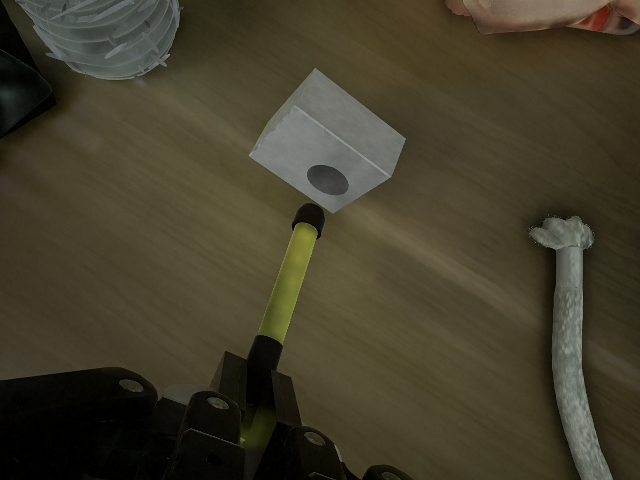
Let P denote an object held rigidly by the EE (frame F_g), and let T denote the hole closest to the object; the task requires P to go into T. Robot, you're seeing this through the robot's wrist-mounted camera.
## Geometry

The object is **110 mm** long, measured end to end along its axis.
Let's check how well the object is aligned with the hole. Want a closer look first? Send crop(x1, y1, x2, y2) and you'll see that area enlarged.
crop(220, 110, 440, 330)
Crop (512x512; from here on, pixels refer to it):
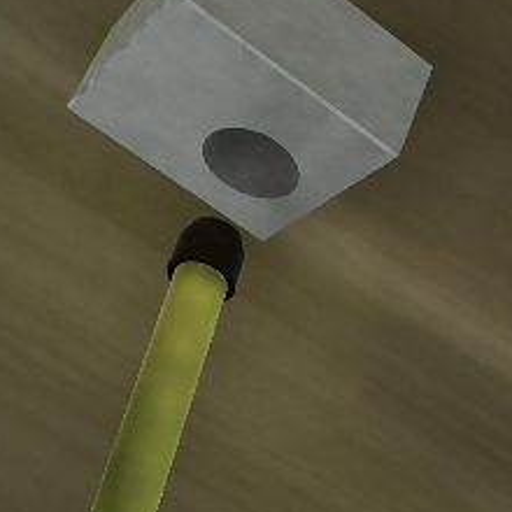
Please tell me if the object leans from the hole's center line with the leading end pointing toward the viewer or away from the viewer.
Away
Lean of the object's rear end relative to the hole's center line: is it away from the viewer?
No
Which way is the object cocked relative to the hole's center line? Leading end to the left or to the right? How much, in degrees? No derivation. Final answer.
0 degrees
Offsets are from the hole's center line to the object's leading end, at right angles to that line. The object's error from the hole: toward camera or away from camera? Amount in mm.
Toward camera, 3.3 mm.
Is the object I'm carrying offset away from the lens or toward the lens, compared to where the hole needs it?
It's offset toward the lens.
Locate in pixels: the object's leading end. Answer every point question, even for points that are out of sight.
[215, 237]
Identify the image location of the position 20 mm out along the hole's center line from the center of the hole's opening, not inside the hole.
[209, 254]
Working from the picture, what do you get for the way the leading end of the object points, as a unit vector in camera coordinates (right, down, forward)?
[0.32, -0.77, 0.55]
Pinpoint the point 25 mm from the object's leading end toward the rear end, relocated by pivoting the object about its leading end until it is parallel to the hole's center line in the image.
[157, 365]
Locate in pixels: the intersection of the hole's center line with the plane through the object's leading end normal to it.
[212, 247]
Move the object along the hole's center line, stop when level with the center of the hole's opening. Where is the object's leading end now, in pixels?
[254, 153]
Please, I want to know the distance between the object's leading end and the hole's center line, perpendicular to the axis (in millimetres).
3.3
